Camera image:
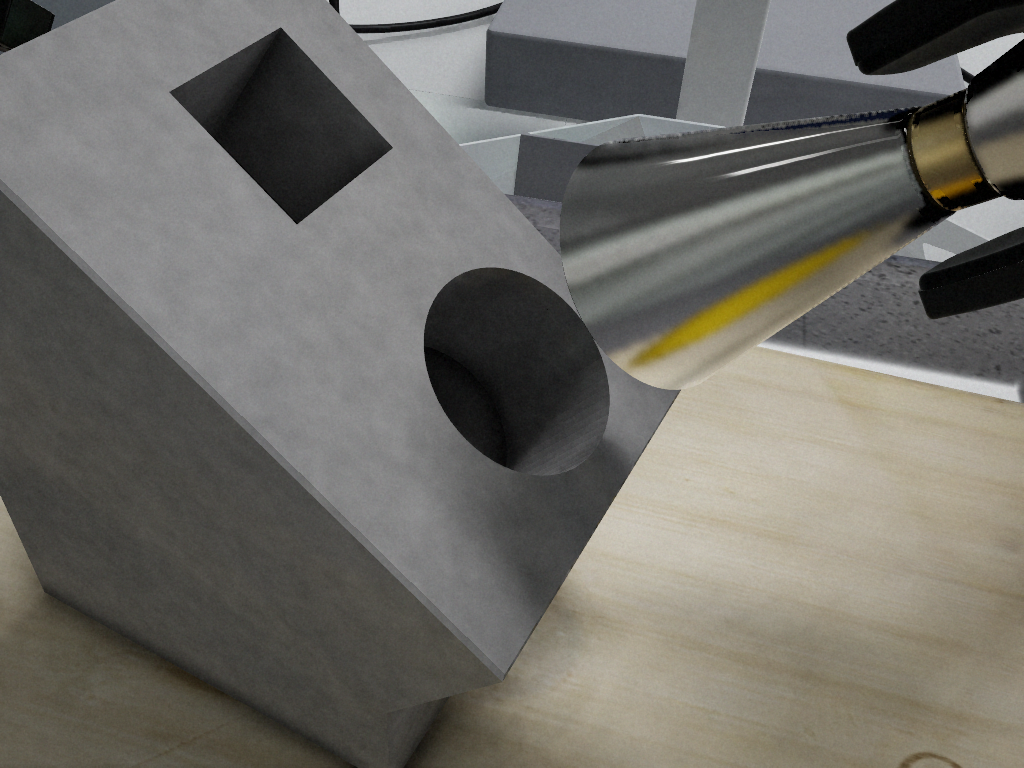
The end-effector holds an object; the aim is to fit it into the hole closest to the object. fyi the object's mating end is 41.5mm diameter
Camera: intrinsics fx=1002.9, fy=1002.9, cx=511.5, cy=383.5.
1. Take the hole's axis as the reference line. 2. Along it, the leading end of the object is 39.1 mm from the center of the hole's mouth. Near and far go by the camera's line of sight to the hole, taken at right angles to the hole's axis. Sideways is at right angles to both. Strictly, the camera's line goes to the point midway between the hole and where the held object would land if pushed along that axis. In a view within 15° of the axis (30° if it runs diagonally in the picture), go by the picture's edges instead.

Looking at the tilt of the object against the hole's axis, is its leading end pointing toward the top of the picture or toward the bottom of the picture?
up
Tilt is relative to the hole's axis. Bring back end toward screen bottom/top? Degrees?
Toward screen top, 11.2°
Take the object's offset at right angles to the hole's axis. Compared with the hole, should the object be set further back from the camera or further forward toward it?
Further forward
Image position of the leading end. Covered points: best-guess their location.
(656, 263)
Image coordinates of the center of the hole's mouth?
(521, 368)
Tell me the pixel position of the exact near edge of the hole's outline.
(448, 418)
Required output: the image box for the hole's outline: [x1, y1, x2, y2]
[424, 267, 609, 475]
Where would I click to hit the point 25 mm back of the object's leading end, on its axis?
(783, 216)
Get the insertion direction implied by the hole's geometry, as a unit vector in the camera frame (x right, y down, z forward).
[-0.56, 0.37, 0.74]
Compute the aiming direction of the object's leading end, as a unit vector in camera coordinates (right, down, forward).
[-0.62, 0.17, 0.77]
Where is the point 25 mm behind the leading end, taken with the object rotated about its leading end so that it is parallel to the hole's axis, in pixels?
(772, 182)
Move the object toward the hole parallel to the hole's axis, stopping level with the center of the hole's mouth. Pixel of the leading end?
(519, 357)
